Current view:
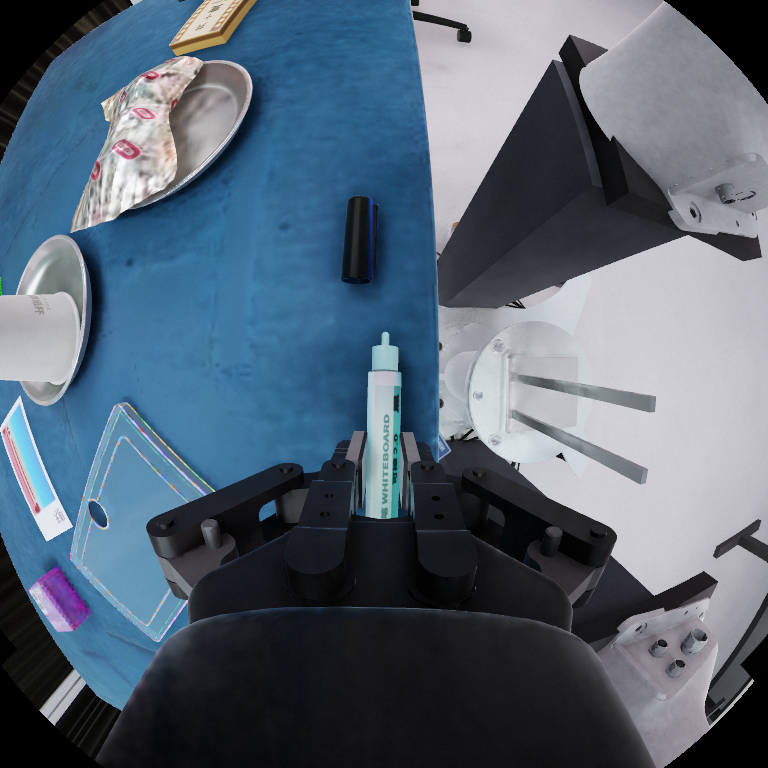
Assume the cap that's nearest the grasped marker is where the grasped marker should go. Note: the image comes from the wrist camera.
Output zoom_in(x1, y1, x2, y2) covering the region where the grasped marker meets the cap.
zoom_in(310, 230, 510, 430)
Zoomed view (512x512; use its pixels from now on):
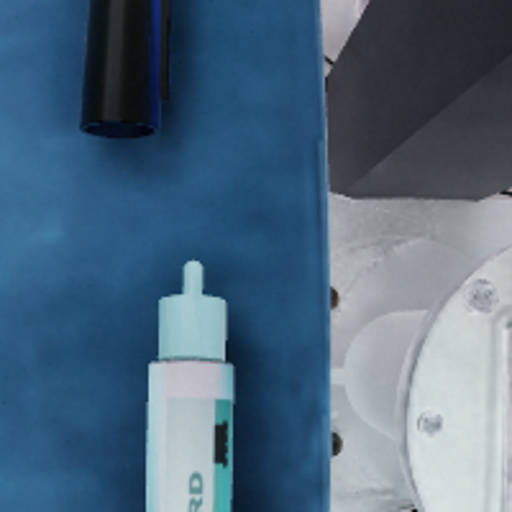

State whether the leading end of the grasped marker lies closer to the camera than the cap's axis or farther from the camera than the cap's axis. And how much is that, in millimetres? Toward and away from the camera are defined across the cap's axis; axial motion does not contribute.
Hard to tell from this view: somewhere between 9.0 mm closer and 1.0 mm farther. A closer look or another angle would help.

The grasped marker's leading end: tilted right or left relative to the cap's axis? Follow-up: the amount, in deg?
0 degrees

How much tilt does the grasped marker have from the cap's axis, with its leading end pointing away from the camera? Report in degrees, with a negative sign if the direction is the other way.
9
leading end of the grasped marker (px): [193, 260]
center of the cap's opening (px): [119, 130]
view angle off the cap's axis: 77 degrees
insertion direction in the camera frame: [0.02, -1.00, -0.09]
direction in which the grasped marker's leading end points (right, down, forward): [0.02, -1.00, 0.06]
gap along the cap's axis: 26.4 mm
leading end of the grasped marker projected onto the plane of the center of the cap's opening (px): [196, 125]
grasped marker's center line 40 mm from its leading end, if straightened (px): [189, 468]
